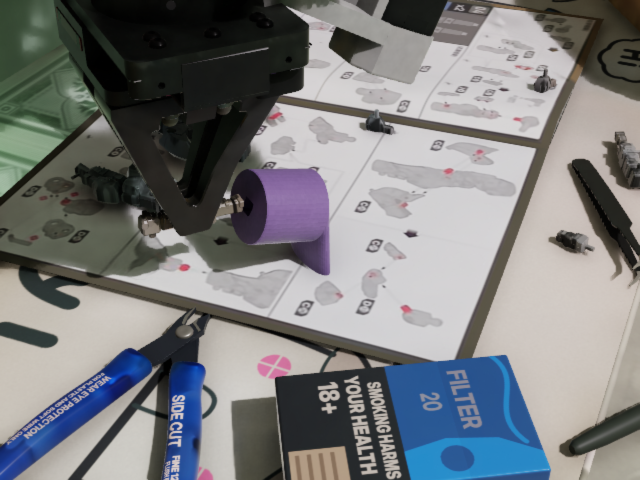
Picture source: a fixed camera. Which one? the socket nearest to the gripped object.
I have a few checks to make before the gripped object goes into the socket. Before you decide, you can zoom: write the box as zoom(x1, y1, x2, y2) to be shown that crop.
zoom(190, 150, 290, 250)
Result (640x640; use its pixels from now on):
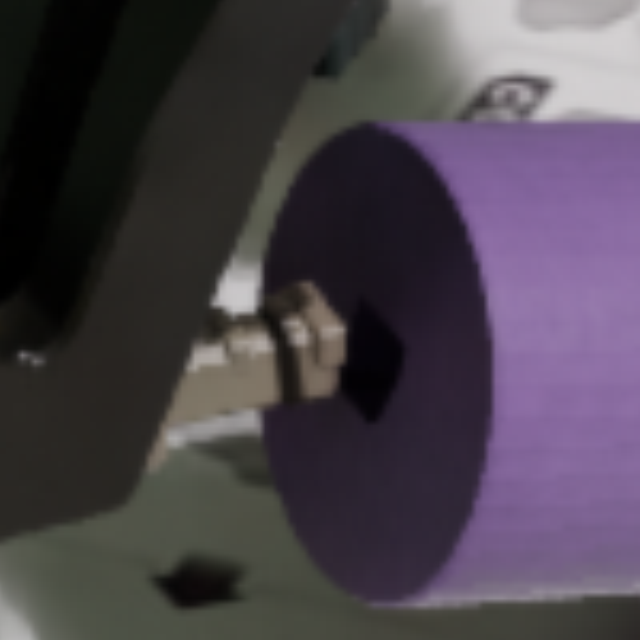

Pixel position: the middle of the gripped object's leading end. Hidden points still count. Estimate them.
[328, 342]

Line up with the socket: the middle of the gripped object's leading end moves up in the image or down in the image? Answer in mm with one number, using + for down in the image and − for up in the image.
2

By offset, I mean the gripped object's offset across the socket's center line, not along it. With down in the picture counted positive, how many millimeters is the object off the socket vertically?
-2 mm

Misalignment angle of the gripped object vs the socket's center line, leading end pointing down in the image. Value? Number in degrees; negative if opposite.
-10

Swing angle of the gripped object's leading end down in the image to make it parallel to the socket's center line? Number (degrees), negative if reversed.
10

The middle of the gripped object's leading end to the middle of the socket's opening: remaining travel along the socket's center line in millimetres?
2 mm

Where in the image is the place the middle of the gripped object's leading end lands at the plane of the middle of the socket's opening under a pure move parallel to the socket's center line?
[355, 341]

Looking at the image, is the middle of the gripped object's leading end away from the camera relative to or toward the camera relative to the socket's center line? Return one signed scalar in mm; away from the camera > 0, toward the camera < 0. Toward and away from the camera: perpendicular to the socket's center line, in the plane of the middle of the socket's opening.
2

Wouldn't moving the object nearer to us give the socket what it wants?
Yes

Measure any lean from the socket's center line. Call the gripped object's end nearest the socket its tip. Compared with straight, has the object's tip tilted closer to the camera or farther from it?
Closer to the camera.

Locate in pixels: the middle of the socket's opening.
[370, 365]

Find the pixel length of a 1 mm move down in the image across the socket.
15.0

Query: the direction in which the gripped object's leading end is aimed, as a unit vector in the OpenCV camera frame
[0.89, -0.22, 0.40]

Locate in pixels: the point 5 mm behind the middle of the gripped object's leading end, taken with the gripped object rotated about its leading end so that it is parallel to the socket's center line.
[262, 345]
